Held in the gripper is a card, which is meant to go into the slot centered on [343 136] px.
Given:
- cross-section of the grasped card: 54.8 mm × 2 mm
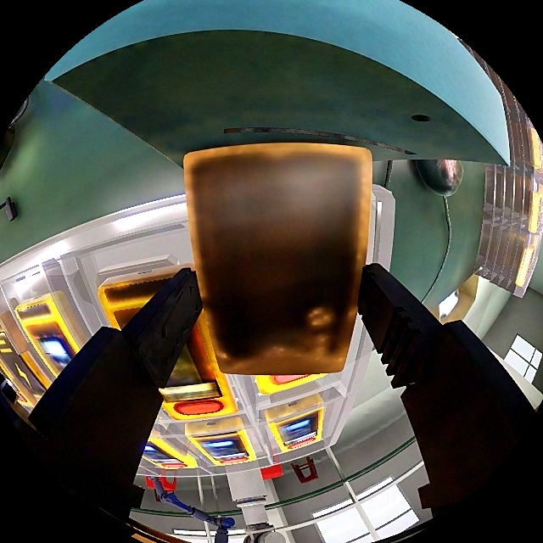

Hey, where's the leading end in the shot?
[277, 143]
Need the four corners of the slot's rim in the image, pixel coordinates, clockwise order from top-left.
[238, 128], [412, 152], [404, 153], [236, 132]
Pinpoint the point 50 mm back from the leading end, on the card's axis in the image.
[281, 303]
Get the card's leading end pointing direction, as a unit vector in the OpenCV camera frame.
[-0.03, -0.92, -0.39]
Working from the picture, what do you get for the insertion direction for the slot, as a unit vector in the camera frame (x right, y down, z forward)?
[-0.05, -0.92, -0.39]
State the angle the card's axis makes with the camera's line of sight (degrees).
77°
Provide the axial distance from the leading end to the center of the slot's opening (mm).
1.6 mm
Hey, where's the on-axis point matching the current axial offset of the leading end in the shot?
[344, 142]
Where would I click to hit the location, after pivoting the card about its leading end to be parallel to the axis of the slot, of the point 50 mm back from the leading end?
[283, 302]
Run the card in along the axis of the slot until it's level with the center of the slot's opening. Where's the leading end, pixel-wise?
[276, 138]
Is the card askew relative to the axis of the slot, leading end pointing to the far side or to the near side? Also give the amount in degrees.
far side, 1°
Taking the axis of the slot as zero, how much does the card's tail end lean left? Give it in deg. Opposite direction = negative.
1
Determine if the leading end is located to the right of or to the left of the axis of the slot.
left
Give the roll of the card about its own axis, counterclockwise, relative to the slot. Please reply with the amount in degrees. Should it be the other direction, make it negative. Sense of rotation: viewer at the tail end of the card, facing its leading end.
17
